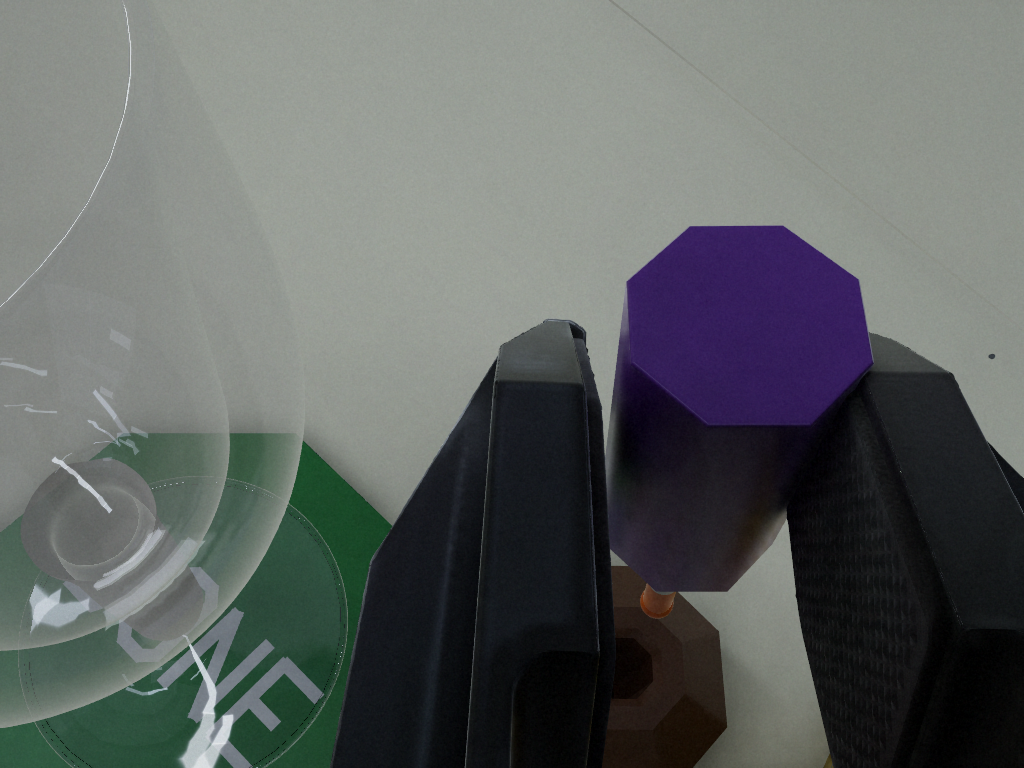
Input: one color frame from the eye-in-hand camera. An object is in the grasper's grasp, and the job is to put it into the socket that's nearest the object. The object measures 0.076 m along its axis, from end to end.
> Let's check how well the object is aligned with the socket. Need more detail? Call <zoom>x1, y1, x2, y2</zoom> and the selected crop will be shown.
<zoom>400, 428, 740, 768</zoom>
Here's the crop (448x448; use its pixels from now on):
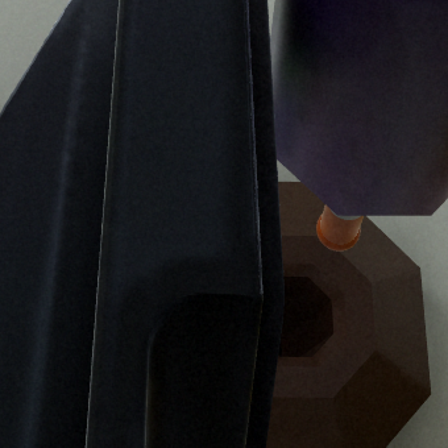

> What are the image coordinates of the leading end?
x=336, y=235

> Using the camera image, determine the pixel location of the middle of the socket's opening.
x=296, y=314

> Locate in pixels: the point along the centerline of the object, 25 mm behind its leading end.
x=361, y=155

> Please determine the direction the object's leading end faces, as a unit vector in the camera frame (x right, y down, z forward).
[0.03, 0.47, 0.88]

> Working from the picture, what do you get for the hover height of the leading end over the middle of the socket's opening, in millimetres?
49.2 mm

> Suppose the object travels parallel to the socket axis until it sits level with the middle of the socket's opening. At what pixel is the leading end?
x=255, y=313

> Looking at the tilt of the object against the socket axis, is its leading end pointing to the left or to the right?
Right

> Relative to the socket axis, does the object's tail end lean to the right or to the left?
Left

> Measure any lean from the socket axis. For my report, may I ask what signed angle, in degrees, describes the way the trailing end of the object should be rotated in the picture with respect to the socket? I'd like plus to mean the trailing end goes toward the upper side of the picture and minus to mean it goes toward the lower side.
-4°

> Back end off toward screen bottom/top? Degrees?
Toward screen top, 4°

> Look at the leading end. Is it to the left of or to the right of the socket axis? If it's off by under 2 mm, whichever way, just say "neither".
Left

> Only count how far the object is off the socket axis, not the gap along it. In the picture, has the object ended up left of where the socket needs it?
Yes
